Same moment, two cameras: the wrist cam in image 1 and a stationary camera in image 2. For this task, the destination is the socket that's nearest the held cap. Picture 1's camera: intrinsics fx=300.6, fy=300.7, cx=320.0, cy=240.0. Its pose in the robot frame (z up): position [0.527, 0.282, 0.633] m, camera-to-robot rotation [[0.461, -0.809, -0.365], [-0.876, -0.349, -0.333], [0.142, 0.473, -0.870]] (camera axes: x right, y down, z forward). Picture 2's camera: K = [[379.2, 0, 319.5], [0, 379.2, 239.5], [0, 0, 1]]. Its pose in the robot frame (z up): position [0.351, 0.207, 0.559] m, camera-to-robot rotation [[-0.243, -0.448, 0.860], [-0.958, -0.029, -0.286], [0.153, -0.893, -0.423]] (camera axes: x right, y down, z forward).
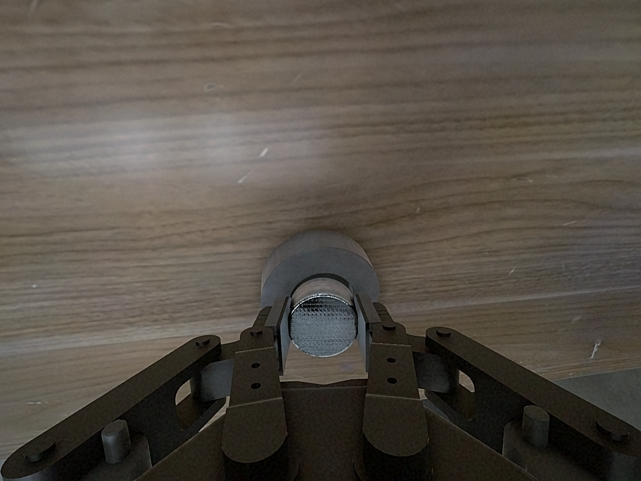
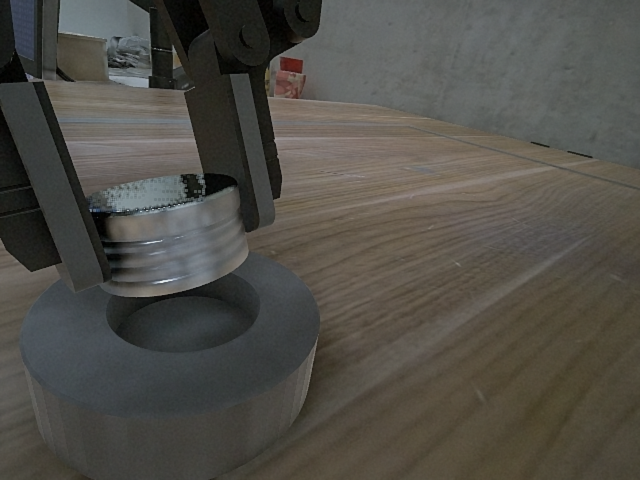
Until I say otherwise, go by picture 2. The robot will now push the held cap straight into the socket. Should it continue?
No. Tilt the held cap's tail end 12° to the right and 8° toward the viewer, pivoting on its leading end. Move the held cap 2.5 mm to the right and 2.6 mm toward the viewer. Then guide it straight in.
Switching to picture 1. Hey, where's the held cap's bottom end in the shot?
(322, 307)
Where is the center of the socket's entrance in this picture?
(321, 299)
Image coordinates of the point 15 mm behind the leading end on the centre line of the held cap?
(323, 322)
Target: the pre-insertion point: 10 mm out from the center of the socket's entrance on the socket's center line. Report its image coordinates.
(324, 311)
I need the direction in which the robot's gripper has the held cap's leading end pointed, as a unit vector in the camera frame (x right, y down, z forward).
[-0.01, -0.29, 0.96]
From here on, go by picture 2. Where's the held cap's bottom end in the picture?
(177, 261)
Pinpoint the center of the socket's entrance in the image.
(188, 302)
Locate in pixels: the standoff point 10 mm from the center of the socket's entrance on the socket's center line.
(188, 268)
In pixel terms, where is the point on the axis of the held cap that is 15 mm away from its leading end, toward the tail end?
(163, 203)
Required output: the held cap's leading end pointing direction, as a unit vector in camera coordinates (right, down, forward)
[0.08, 0.93, 0.36]
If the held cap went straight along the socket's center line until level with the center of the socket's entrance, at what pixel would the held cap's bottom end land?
(177, 296)
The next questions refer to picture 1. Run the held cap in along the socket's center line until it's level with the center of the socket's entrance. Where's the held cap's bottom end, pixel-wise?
(319, 295)
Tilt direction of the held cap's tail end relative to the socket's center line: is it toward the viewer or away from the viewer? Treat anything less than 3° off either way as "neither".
toward
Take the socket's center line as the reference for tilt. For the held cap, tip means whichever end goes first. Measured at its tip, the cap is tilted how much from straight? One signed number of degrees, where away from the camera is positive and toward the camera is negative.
+13°
